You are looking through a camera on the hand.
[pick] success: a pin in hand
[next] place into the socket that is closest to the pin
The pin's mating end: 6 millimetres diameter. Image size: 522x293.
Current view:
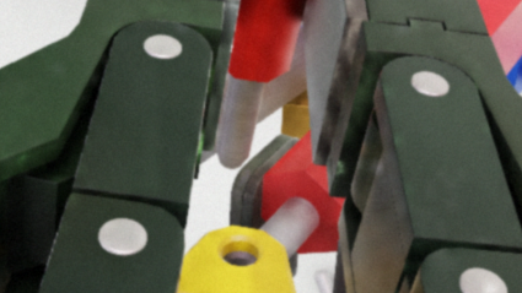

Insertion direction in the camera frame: [-0.04, 0.86, 0.50]
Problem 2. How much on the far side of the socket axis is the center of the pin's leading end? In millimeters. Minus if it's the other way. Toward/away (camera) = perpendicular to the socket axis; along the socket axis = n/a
14.7
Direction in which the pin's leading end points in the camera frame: [-0.12, 0.70, 0.70]
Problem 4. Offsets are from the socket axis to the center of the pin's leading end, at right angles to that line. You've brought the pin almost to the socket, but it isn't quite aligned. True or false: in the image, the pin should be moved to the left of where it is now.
False
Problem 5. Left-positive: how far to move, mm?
-2.6 mm
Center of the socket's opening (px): [240, 251]
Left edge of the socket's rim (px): [221, 249]
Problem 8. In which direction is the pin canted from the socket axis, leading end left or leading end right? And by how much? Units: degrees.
Left, 6 degrees
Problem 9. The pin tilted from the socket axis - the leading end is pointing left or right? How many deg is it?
Left, 6 degrees
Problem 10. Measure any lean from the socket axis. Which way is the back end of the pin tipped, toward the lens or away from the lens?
Toward the lens
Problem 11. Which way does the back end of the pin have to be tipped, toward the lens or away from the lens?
Away from the lens
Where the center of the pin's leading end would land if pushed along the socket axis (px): [229, 197]
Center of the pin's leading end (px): [231, 159]
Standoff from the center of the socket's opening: 8.4 mm
